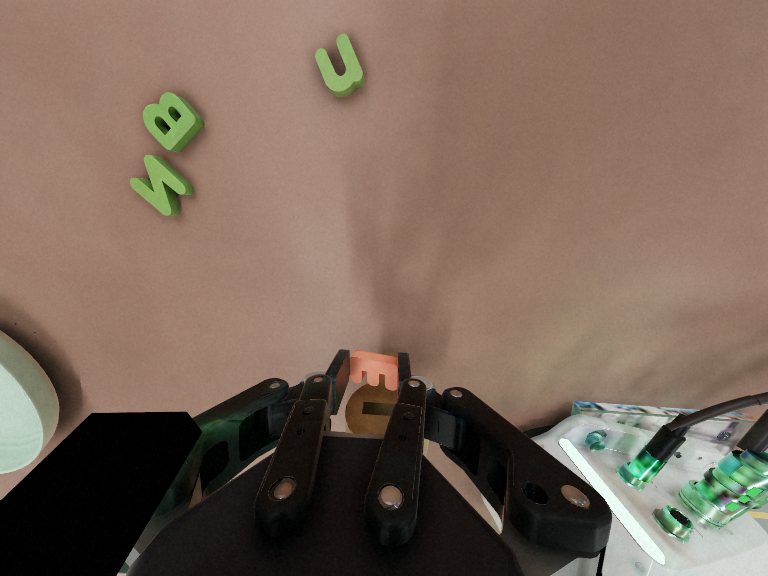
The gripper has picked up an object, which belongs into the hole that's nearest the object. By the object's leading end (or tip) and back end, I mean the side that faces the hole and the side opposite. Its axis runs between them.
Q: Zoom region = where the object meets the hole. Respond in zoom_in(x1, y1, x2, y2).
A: zoom_in(310, 340, 450, 480)
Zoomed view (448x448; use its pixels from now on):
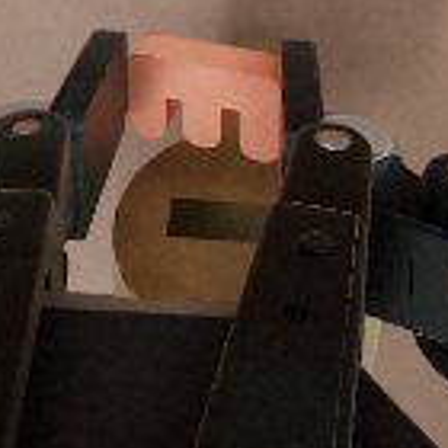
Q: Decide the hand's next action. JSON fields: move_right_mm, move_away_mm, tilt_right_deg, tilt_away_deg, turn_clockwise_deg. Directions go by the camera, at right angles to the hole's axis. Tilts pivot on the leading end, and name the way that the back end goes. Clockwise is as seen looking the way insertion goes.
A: {"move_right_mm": 10.3, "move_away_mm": -8.8, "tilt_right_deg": 1, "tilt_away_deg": 1, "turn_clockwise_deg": -12}
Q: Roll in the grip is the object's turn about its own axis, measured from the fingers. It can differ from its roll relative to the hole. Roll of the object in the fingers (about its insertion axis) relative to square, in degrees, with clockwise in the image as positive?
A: 11.7°
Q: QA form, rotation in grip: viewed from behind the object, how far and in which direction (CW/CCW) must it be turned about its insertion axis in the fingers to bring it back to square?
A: 11.7° CCW
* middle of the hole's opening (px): [251, 222]
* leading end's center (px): [206, 137]
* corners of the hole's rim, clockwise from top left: [171, 197], [332, 208], [337, 248], [165, 236]
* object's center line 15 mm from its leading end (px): [209, 77]
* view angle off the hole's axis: 43.7°
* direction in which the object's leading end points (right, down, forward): [-0.05, 0.94, 0.34]
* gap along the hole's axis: 12.6 mm
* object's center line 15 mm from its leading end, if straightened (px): [210, 76]
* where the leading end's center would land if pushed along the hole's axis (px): [204, 185]
